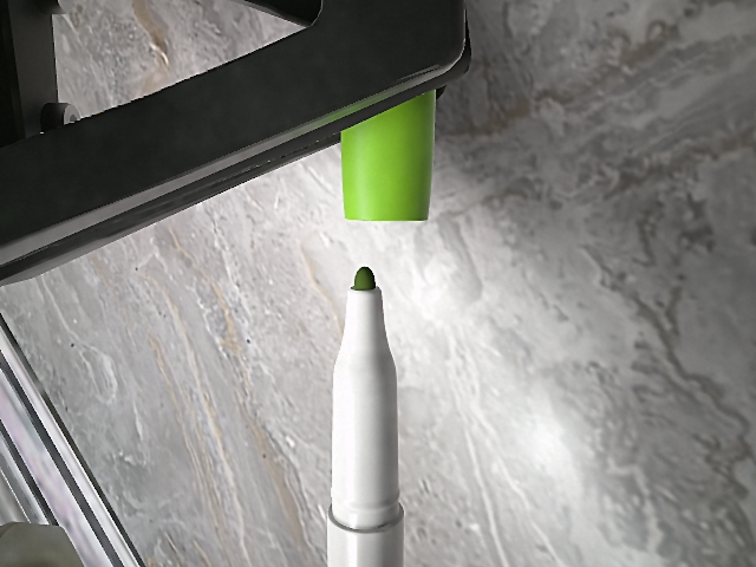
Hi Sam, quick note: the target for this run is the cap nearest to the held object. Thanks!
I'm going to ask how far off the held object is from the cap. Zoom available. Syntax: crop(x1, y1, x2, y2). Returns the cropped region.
crop(210, 160, 520, 470)
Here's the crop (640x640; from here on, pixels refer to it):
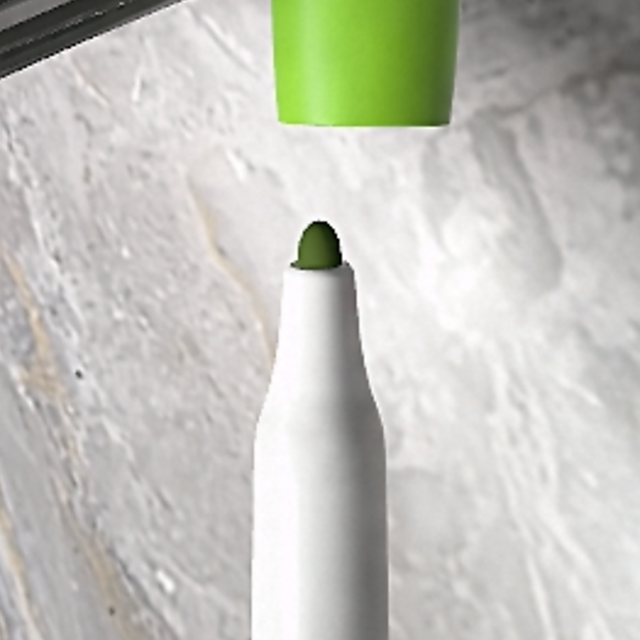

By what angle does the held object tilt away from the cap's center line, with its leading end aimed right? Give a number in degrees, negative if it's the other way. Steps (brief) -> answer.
Leading end at (319, 219)
20 mm back along its center line: (320, 541)
If it were straight, that would be at (315, 551)
The difference has a component of 4.1 px right
At about 16.57 px/mm, that's 4.1 / 16.57 = 0.2 mm
Its back end leans asin(0.2 / 20) = 1° that way, so its leading end points left
Answer: -1

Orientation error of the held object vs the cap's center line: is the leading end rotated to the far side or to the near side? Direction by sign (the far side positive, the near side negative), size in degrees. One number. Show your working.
Leading end at (319, 219)
20 mm back along its center line: (320, 541)
If it were straight, that would be at (315, 551)
The difference has a component of 9.7 px to the far side
At about 5.67 px/mm, that's 9.7 / 5.67 = 1.7 mm
Its back end leans asin(1.7 / 20) = 5° that way, so its leading end points to the near side
Answer: -5
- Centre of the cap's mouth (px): (364, 123)
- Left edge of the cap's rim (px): (287, 122)
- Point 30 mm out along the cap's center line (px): (357, 579)
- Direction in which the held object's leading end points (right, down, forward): [0.00, -0.98, -0.22]
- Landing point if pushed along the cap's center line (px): (320, 127)
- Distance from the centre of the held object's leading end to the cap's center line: 8.2 mm
